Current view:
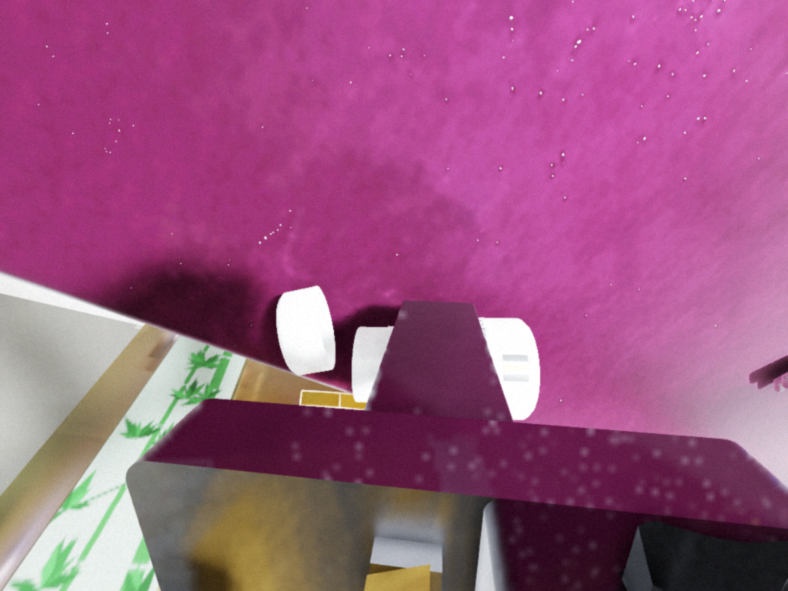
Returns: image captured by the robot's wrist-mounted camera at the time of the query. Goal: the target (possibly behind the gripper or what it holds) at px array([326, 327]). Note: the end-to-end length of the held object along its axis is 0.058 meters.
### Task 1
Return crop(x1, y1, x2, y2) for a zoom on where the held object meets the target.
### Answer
crop(180, 150, 550, 520)
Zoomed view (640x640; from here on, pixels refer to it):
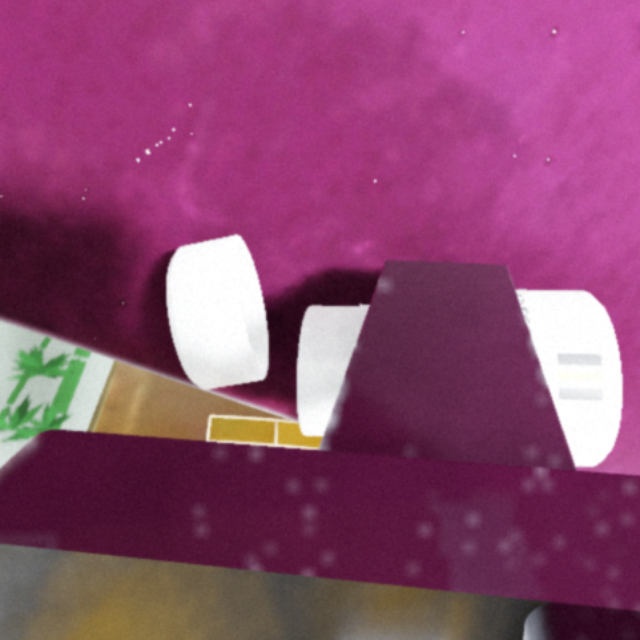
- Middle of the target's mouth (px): [253, 306]
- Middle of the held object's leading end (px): [307, 369]
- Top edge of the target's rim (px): [243, 245]
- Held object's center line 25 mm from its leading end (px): [430, 372]
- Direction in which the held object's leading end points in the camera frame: [-1.00, -0.01, 0.05]
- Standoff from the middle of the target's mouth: 0.0093 m
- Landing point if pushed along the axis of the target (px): [262, 378]

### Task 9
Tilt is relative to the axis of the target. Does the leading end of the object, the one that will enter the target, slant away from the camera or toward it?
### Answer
away

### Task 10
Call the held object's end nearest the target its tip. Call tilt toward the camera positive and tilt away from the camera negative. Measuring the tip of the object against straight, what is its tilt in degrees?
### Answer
-4°

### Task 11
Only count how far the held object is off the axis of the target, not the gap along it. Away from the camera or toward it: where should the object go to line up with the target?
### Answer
Away from it

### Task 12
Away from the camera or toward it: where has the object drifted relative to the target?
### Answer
Toward it

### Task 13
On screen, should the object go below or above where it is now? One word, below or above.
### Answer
above

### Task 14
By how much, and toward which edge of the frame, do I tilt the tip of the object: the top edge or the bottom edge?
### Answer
12° toward the bottom edge
